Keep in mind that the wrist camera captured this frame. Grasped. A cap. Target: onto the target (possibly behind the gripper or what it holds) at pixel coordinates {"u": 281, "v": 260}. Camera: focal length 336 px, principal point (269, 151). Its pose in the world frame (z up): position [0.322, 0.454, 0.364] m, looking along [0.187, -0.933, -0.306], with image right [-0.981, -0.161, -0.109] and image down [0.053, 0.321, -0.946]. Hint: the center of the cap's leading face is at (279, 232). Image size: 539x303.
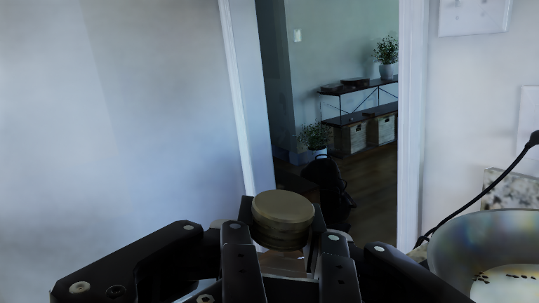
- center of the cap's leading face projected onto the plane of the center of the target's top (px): (282, 260)

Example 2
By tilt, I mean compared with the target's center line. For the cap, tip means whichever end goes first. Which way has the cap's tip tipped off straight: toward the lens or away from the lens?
Away from the lens, by 3°.

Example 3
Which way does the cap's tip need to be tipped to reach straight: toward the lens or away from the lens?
Toward the lens, by 3°.

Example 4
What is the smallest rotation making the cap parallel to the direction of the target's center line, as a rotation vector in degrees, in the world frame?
[1, 14, 0]
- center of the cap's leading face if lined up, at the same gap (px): (278, 233)

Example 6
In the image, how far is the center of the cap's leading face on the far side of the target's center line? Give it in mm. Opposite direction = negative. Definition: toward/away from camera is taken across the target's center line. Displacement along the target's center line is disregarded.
1
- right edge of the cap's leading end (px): (309, 235)

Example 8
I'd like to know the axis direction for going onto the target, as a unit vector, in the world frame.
[0.00, 0.00, -1.00]
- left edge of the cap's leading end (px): (248, 230)

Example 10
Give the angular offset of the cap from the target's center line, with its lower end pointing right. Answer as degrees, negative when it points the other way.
-13

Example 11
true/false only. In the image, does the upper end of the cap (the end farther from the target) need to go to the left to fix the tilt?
true
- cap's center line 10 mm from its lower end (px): (281, 215)
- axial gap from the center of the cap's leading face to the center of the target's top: 16 mm

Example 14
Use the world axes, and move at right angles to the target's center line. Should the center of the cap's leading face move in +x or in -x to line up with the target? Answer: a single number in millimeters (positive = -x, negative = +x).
0
